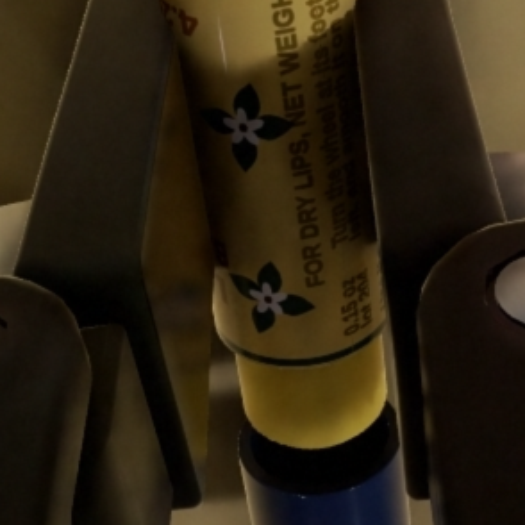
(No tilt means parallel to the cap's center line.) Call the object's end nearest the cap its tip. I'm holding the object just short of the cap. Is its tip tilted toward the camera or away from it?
Away from the camera.
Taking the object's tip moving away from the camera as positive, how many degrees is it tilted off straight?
4°
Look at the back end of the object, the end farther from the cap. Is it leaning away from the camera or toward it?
Toward it
